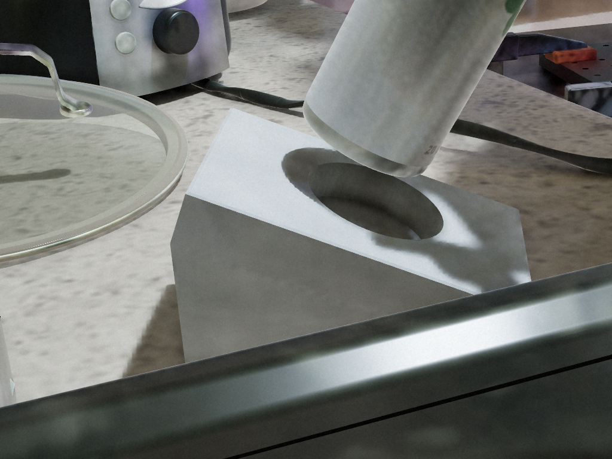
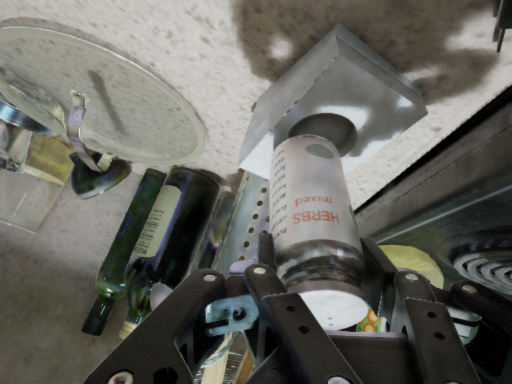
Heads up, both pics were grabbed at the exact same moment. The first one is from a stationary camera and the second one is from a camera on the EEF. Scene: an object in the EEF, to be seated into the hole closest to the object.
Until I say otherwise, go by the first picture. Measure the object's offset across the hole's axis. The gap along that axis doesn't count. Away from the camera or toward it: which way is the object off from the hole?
away
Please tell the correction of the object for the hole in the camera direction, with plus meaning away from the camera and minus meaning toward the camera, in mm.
-6.1 mm
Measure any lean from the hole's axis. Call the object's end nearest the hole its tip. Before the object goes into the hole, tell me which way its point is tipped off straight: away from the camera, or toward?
Toward
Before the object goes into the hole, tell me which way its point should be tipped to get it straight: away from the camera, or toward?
Away
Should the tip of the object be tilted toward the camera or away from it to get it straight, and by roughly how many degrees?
Away from the camera, 5°
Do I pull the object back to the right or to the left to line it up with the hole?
right
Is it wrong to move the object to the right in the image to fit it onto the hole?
No
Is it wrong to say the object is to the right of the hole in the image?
Yes
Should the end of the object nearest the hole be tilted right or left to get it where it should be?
right
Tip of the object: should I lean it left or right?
Right.
